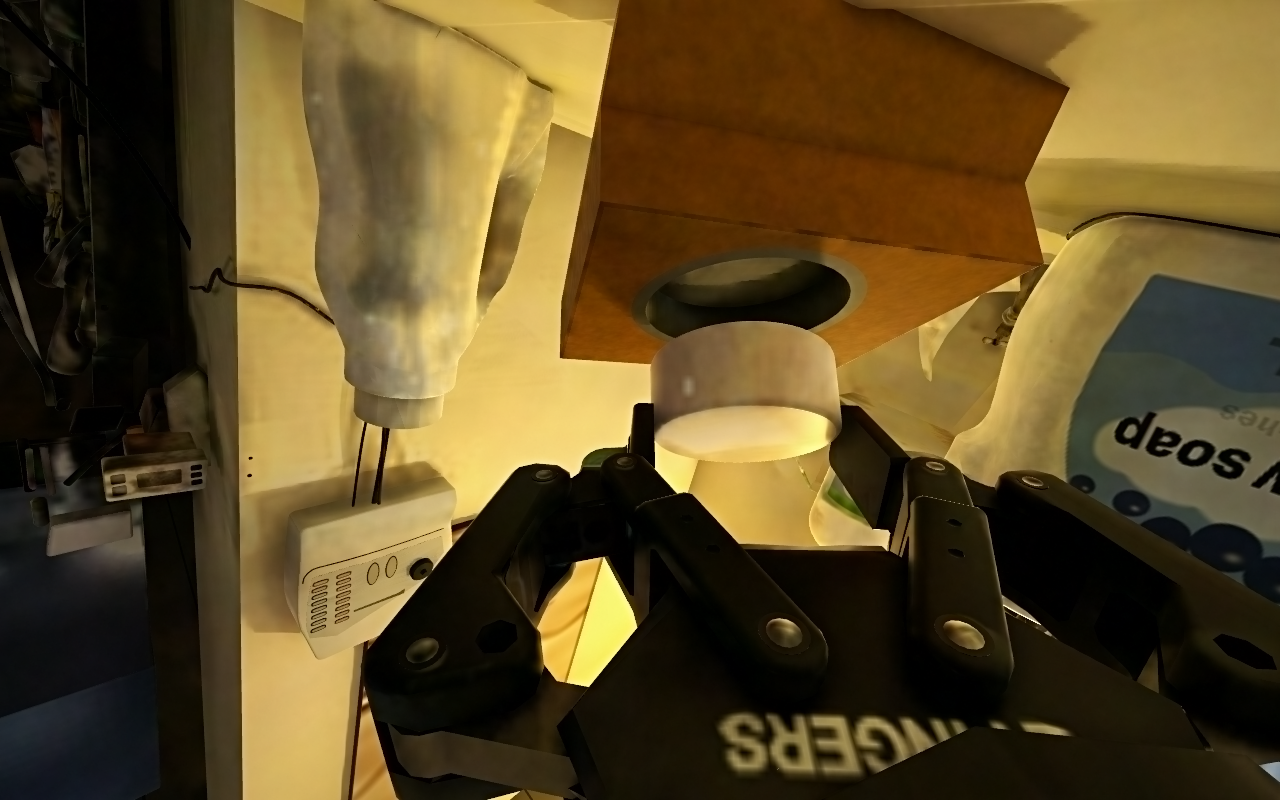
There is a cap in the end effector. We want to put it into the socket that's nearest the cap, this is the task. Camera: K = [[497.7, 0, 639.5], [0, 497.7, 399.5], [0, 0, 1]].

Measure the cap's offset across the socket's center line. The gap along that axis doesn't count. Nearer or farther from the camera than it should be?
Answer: farther
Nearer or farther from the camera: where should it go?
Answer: nearer
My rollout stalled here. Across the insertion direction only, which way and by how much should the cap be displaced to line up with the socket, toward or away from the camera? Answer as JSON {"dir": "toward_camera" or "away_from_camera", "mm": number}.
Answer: {"dir": "toward_camera", "mm": 12}
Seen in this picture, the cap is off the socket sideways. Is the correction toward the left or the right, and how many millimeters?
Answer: Toward the right, 3 mm
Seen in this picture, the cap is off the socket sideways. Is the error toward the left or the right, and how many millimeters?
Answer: Toward the left, 3 mm
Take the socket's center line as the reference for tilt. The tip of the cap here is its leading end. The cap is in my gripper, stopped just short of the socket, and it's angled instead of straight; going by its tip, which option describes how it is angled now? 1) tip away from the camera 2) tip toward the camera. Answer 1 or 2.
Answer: 1
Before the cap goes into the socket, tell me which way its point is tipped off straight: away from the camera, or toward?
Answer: Away
